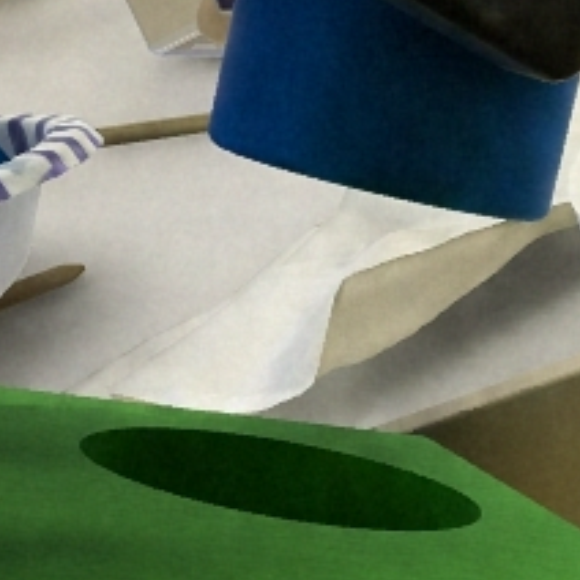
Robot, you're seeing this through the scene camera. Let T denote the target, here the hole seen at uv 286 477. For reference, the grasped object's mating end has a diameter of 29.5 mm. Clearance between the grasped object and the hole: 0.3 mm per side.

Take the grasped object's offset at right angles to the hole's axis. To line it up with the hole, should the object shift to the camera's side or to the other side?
the camera's side

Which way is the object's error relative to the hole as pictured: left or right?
Right
